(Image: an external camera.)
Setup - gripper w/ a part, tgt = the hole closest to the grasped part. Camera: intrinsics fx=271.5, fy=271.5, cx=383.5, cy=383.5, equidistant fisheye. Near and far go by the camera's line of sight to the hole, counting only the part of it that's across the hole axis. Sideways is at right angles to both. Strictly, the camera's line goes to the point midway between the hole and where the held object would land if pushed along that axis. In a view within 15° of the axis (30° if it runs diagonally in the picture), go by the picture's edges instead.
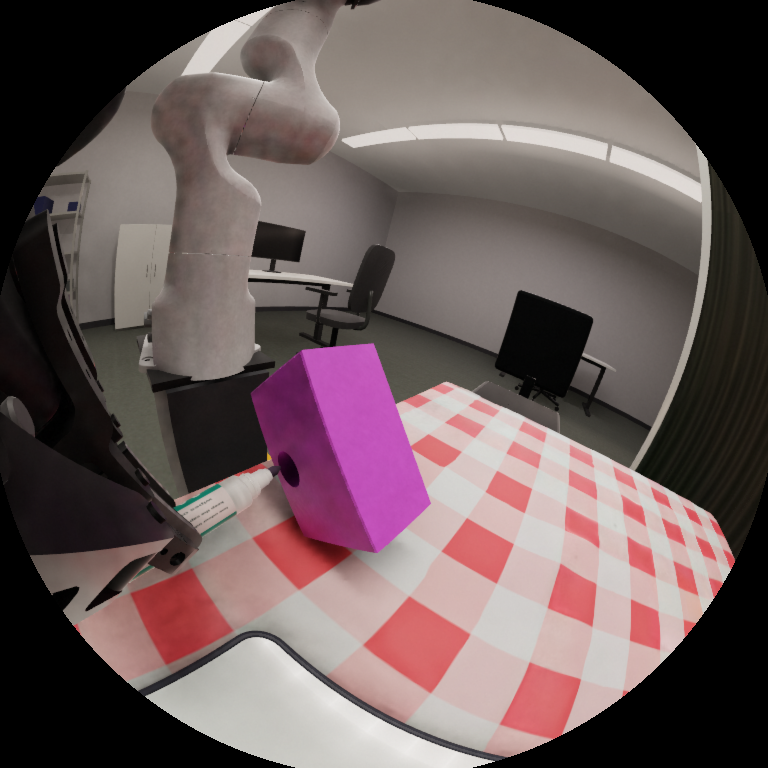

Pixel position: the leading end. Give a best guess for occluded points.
[280, 466]

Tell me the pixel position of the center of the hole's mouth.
[288, 469]

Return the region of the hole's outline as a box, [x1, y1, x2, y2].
[277, 451, 299, 487]

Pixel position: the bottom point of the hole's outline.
[296, 487]

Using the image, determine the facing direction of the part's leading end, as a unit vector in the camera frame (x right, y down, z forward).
[0.45, -0.23, 0.86]

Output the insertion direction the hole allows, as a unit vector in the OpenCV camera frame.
[0.62, -0.16, 0.77]

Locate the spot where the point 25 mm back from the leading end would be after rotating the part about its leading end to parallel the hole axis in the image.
[238, 483]

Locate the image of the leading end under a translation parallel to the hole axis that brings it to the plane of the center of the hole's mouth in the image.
[284, 465]

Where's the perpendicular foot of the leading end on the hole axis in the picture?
[283, 471]

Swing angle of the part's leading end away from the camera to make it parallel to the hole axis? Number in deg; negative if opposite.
-9

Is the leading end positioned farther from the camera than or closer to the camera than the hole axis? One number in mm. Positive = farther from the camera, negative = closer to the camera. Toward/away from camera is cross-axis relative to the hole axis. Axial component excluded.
2.0

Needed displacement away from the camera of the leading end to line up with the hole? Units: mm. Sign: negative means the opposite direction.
-2.0

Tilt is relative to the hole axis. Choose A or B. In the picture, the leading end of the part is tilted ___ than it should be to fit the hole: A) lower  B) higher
B

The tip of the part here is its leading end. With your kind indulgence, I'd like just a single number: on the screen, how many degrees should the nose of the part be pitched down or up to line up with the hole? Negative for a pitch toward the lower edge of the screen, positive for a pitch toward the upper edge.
-8°
